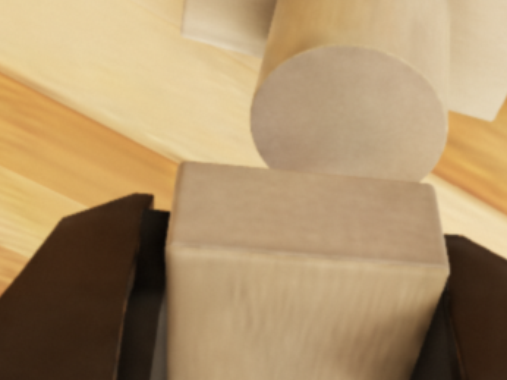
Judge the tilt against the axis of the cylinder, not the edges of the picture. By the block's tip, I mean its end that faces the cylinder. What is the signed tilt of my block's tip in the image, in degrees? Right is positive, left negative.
-7°
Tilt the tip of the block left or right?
Right
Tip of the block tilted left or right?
Left
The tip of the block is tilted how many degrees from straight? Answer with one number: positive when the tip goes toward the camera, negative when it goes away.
-6°
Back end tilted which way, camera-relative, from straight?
Toward the camera.
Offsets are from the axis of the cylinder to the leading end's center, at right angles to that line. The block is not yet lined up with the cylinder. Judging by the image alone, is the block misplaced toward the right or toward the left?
Toward the left
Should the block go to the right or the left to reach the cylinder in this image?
The right
